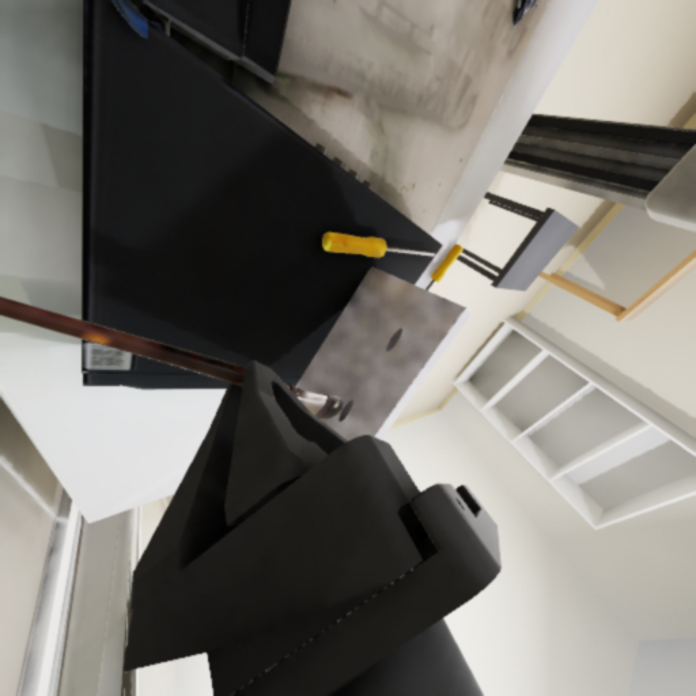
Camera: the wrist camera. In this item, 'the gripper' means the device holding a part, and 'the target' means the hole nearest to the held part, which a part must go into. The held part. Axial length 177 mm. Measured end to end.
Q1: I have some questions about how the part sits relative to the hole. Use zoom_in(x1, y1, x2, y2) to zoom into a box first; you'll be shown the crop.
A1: zoom_in(240, 350, 380, 490)
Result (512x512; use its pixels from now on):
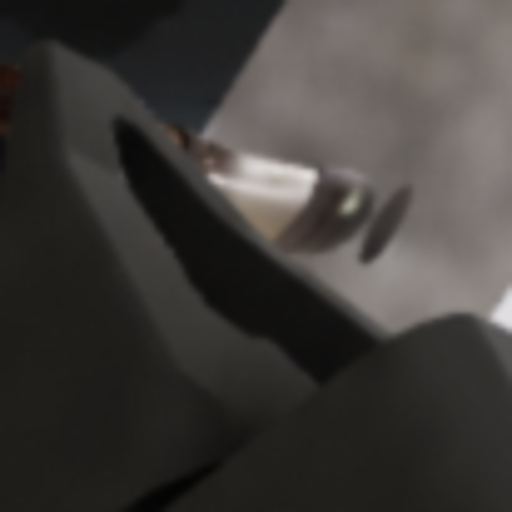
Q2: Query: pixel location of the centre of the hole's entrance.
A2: (385, 225)
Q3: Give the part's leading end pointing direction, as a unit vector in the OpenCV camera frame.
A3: [0.43, 0.37, 0.82]
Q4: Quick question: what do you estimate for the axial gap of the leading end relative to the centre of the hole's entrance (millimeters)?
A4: 10.8 mm
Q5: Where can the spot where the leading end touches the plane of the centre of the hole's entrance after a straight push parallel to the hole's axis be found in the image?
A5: (391, 228)
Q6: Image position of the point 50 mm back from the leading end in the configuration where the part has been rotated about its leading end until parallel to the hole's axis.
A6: (190, 210)
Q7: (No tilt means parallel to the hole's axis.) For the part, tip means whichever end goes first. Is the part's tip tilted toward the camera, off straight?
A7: No.
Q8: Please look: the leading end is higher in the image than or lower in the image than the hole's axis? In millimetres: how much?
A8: lower, 0.6 mm
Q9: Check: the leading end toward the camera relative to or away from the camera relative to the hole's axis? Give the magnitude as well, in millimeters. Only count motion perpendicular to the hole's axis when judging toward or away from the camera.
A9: toward, 1.9 mm
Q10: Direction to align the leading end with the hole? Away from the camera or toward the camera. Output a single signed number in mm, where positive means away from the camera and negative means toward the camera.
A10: +1.9
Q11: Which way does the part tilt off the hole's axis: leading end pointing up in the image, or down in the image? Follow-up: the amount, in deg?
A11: down, 6°
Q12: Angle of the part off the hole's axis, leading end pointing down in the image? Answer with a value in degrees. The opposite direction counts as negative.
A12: +6
